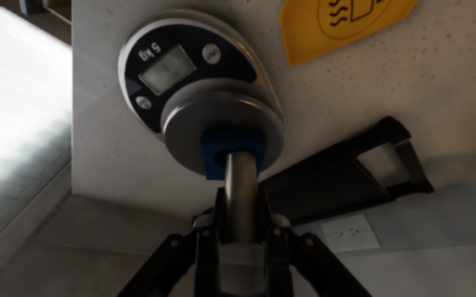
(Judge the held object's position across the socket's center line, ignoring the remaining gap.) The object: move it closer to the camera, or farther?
Farther

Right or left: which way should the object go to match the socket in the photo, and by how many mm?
Left, 12.1 mm

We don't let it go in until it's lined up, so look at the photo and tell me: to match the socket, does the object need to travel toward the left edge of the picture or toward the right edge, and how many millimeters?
Toward the left edge, 12.1 mm

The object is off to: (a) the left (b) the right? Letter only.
b

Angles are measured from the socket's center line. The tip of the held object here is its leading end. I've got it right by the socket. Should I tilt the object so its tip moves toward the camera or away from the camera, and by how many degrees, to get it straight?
Tip away from the camera, 2.0°
